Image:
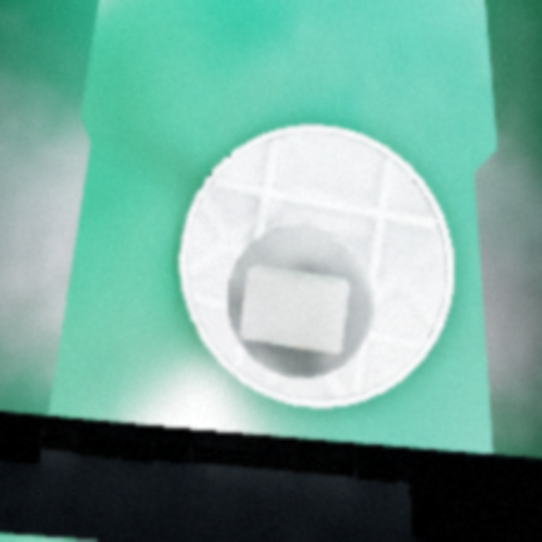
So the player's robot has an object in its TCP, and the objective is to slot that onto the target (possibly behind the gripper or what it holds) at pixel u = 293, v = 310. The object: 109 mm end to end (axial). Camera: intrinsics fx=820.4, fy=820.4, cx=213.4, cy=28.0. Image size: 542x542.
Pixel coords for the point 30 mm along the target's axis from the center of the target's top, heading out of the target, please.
(290, 336)
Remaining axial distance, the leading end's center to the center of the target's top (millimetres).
Can't tell exactly from nearly end-on: about 26 to 43 mm. A look from the side would settle it.
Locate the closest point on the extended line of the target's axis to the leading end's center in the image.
(290, 339)
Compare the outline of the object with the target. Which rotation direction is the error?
Counterclockwise
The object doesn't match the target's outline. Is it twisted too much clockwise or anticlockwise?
anticlockwise
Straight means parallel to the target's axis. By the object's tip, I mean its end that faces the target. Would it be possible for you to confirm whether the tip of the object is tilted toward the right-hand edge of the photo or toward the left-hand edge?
It is tilted toward the left-hand edge.
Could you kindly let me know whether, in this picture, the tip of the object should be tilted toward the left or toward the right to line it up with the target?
The tip should be tilted toward the right.
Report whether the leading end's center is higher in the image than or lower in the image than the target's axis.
higher
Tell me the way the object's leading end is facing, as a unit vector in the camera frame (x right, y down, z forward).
[0.00, 0.46, 0.89]
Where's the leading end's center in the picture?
(274, 300)
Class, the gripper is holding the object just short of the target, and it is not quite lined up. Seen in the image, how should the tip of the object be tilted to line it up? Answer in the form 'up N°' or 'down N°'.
up 15°
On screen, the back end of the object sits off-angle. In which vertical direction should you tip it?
Down
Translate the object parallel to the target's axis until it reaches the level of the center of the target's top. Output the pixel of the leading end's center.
(281, 280)
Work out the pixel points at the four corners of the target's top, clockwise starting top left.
(247, 264), (352, 283), (342, 358), (236, 337)
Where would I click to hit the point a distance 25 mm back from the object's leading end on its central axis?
(290, 265)
